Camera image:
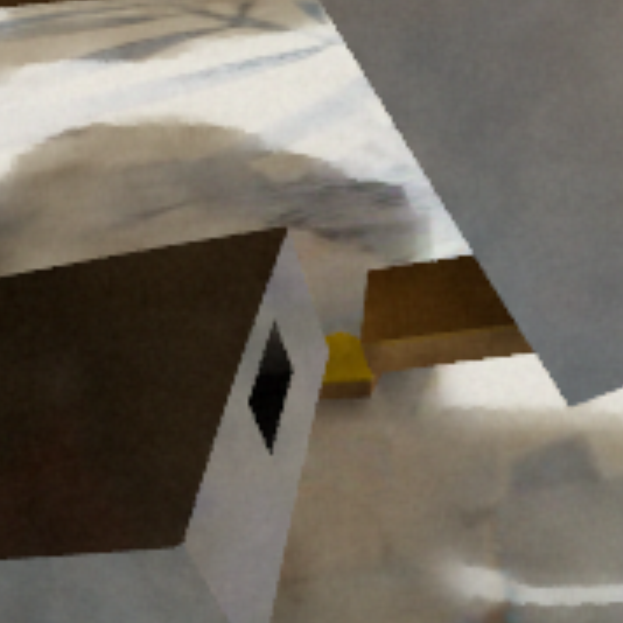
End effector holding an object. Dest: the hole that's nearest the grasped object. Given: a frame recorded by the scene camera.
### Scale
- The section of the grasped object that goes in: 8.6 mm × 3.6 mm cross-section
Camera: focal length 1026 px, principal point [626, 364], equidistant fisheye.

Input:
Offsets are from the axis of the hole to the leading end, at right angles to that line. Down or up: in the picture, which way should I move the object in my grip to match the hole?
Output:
down

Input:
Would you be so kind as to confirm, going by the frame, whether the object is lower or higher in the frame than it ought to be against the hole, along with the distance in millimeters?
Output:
Higher, 4 mm

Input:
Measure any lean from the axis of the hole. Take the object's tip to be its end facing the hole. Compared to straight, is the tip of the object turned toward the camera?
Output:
Yes

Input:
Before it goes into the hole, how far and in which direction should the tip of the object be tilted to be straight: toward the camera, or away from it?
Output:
4.1° away from the camera
